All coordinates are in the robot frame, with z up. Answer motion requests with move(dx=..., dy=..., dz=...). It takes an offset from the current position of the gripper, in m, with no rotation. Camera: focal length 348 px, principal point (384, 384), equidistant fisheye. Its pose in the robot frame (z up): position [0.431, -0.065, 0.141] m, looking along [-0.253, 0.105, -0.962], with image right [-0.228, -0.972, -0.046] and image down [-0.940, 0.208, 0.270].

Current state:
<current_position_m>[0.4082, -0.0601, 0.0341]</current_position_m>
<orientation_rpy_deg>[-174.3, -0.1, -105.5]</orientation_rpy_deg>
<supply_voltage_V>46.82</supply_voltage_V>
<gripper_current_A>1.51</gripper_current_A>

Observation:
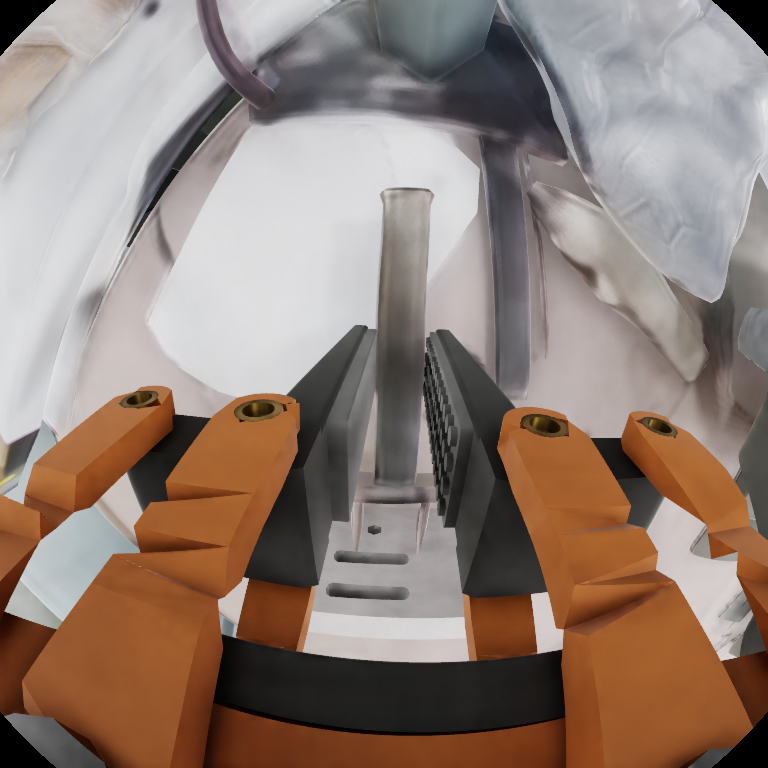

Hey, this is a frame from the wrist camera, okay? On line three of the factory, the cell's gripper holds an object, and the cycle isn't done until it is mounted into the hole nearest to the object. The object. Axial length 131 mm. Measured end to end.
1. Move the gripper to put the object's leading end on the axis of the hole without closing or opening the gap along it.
move(dx=0.0015, dy=0.0060, dz=-0.0004)
